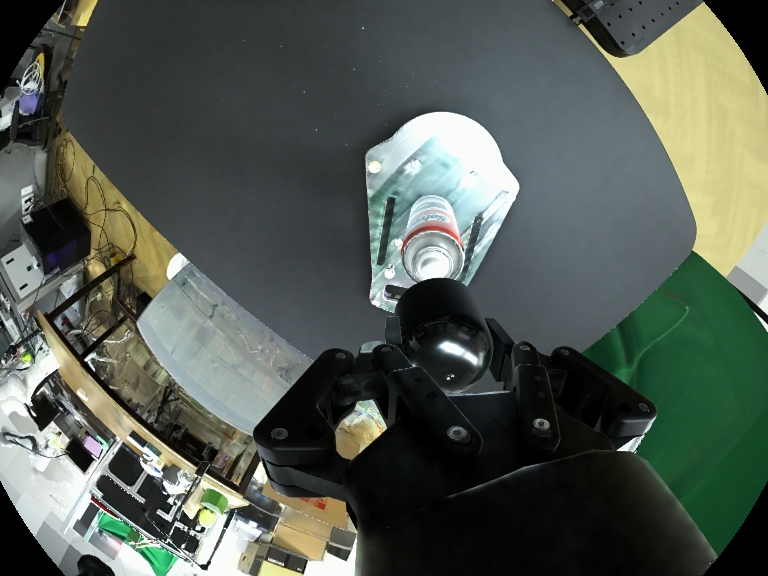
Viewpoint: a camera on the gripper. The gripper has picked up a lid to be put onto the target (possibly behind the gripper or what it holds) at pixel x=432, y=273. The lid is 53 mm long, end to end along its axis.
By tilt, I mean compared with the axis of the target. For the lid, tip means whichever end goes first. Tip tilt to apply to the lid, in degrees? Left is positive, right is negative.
-7°
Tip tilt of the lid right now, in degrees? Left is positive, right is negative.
+7°
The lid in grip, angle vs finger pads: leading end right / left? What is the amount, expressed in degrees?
0°
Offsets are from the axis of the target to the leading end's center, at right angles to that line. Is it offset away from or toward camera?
Away
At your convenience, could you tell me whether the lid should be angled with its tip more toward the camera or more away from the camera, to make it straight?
Away
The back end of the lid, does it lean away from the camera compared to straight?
Yes
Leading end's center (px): [436, 314]
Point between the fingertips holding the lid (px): [438, 330]
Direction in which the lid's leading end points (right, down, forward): [0.02, -0.50, 0.86]
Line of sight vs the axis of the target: 26°
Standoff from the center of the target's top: 3.90 cm
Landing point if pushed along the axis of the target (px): [436, 285]
